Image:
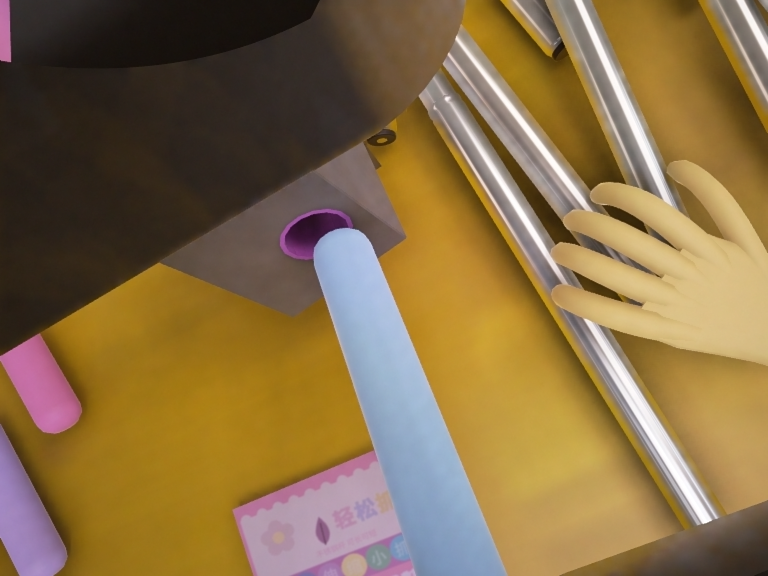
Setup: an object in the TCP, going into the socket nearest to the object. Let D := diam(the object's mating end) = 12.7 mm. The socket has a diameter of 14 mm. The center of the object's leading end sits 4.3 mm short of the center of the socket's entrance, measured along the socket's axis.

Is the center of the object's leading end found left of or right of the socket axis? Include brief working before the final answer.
Leading end at (339, 245), socket at (316, 235)
Gap along the axis ≈ 4.3 mm
Pushed straight in, it lands at (333, 230)
Its miss has a component of 17.6 px right
Scale that way ≈ 4.69 px/mm
Offset = 17.6 / 4.69 = 3.8 mm
Answer: Right

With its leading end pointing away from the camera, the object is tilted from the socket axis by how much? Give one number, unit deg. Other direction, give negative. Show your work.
Leading end at (339, 245)
50 mm back along its center line: (420, 464)
If it were straight, that would be at (425, 468)
The difference has a component of 5.2 px closer to the camera
At about 1.62 px/mm, that's 5.2 / 1.62 = 3.2 mm
Its back end leans asin(3.2 / 50) = 4° that way, so its leading end points farther from the camera
Answer: 4

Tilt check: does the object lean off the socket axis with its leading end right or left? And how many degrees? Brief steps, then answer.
Leading end at (339, 245)
50 mm back along its center line: (420, 464)
If it were straight, that would be at (425, 468)
The difference has a component of 3.6 px left
At about 5.96 px/mm, that's 3.6 / 5.96 = 0.6 mm
Its back end leans asin(0.6 / 50) = 1° that way, so its leading end points right
Answer: Right, 1°

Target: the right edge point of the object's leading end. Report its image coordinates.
(366, 235)

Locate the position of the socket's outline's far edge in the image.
(324, 253)

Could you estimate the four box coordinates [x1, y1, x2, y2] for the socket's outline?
[284, 212, 348, 256]

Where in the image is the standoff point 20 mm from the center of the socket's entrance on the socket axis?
(344, 311)

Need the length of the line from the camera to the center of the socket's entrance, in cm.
13.7 cm
